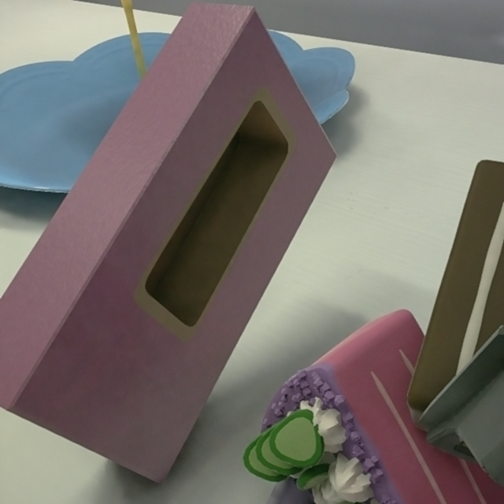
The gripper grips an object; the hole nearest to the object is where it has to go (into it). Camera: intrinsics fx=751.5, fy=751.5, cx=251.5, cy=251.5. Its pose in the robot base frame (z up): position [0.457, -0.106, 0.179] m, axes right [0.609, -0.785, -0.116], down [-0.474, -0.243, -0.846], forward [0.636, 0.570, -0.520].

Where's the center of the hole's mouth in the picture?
(223, 212)

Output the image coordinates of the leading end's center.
(444, 290)

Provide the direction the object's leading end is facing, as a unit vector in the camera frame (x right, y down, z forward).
[-0.88, -0.22, 0.42]

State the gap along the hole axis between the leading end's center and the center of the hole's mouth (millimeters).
70.4 mm

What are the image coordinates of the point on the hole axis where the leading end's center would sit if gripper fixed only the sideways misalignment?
(444, 273)

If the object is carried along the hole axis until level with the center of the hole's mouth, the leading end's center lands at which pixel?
(225, 226)

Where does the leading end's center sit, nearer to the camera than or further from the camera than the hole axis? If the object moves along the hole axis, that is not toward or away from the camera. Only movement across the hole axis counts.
Further

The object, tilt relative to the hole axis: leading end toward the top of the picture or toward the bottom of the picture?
Down

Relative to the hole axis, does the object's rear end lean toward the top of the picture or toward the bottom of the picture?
Up

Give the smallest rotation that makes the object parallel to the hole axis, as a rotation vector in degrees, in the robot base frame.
[-4, 0, -10]

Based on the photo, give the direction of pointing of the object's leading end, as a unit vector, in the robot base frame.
[-0.17, 0.98, 0.07]

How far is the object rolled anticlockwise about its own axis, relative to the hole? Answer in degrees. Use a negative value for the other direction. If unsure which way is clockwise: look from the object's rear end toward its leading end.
1.1

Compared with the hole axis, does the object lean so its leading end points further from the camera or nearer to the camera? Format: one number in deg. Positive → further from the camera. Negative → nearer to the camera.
-10.1

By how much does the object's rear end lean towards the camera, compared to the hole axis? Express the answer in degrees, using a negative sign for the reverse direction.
-10.1

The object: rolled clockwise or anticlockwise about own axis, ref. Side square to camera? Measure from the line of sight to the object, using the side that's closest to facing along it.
Clockwise

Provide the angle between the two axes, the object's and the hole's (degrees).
10.4°
